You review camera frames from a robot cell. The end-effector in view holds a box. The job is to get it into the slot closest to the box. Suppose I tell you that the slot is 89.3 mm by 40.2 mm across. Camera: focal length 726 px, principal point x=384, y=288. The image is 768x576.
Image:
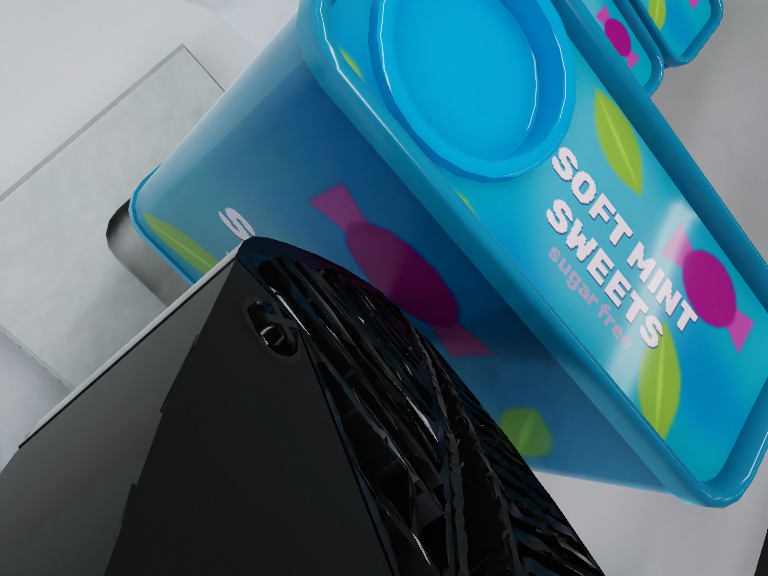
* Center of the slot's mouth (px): x=255, y=296
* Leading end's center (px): x=297, y=289
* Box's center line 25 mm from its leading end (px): x=342, y=277
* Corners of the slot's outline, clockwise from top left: x=90, y=234, x=194, y=139, x=389, y=347, x=311, y=444
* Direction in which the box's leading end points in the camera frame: [-0.49, 0.11, 0.87]
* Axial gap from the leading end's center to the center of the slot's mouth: 45 mm
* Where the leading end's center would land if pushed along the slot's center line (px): x=238, y=294
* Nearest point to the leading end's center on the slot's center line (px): x=316, y=292
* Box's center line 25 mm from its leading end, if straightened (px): x=343, y=286

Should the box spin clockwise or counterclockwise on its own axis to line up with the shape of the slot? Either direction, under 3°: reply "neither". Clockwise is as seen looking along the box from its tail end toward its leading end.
neither

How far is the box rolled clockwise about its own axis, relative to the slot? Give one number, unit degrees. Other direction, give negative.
1

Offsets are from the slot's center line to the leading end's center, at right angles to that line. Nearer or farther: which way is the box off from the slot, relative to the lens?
Nearer

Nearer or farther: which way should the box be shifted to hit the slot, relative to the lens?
Farther

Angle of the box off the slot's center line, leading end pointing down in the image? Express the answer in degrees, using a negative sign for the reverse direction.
4
